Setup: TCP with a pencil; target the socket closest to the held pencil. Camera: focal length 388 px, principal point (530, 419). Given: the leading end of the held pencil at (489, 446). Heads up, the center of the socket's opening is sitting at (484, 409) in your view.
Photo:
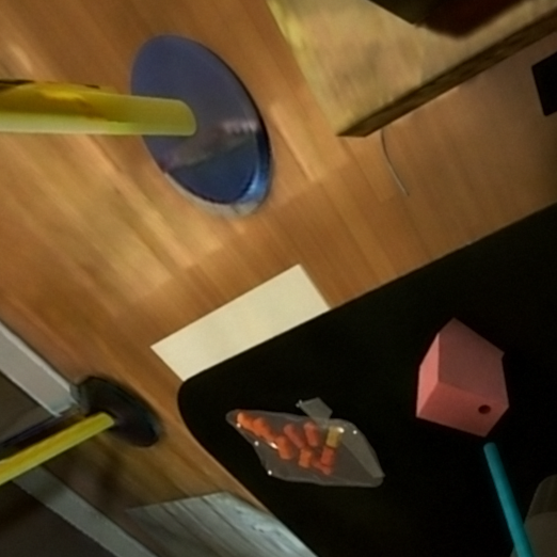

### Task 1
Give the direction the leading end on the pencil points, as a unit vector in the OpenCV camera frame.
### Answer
[-0.32, -0.71, 0.63]
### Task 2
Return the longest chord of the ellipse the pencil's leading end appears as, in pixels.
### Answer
12 px
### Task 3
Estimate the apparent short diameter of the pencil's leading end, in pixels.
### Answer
7 px
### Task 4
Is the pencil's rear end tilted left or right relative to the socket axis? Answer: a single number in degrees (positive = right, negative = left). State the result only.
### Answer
10
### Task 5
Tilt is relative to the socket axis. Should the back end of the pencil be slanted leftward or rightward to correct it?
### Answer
It should be slanted leftward.
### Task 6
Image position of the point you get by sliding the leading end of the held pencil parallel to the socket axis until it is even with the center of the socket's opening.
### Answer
(486, 410)
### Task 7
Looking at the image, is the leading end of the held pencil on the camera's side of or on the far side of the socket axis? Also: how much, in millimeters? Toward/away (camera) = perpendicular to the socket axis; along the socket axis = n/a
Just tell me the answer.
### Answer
Far side, 1.4 mm
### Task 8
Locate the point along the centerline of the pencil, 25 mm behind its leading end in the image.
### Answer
(500, 479)
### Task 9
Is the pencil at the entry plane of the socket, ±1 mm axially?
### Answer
No
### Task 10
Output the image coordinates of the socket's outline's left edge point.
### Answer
(478, 410)
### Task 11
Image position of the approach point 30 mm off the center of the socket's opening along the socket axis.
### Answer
(488, 444)
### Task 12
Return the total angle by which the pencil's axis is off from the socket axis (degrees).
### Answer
10°
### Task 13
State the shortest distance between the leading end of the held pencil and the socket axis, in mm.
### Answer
1.7 mm
